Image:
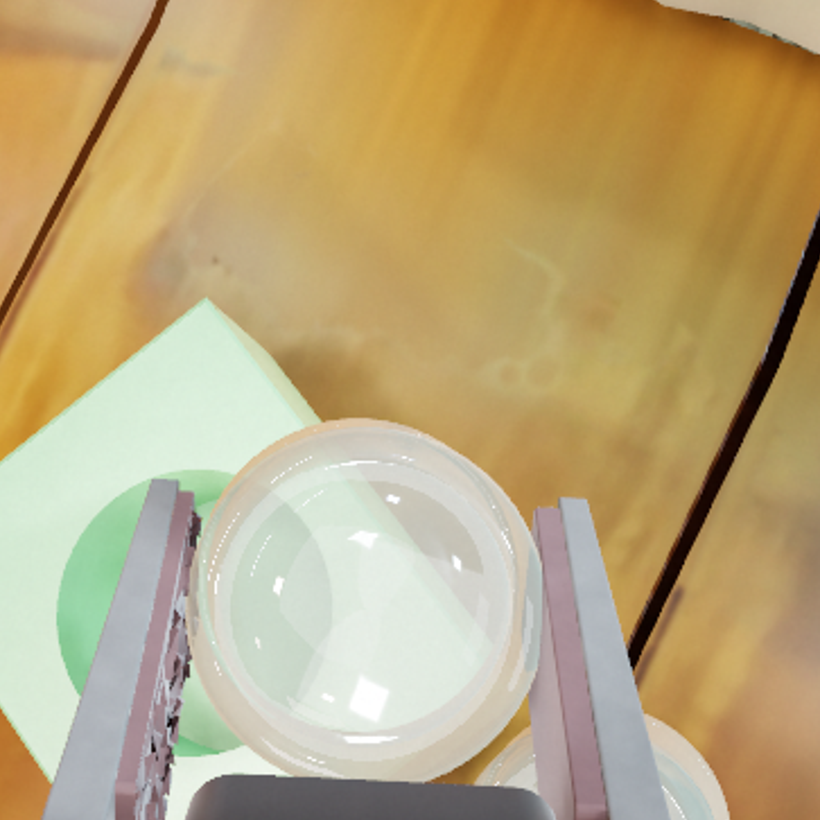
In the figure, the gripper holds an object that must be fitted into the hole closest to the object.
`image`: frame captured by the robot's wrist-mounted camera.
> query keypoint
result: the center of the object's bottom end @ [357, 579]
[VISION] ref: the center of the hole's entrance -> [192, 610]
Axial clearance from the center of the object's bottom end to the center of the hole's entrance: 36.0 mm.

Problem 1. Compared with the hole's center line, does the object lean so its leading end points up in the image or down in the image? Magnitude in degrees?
8 degrees up

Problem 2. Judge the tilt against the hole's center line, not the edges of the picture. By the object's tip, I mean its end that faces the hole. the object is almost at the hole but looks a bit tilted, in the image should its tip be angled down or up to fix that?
its tip should be angled down.

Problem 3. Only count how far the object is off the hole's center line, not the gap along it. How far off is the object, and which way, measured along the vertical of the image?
2.2 mm toward the top

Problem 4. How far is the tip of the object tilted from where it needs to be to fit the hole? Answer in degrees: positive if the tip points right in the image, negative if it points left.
-11°

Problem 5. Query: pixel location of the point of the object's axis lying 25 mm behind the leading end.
[360, 588]

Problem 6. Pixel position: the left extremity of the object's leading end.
[197, 583]

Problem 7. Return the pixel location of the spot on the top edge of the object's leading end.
[358, 418]

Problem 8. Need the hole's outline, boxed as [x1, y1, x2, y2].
[56, 469, 332, 756]

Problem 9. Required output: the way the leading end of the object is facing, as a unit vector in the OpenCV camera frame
[-0.01, 0.06, 1.00]

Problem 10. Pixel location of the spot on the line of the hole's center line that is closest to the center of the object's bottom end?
[128, 596]

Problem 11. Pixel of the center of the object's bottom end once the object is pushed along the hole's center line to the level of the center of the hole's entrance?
[395, 595]
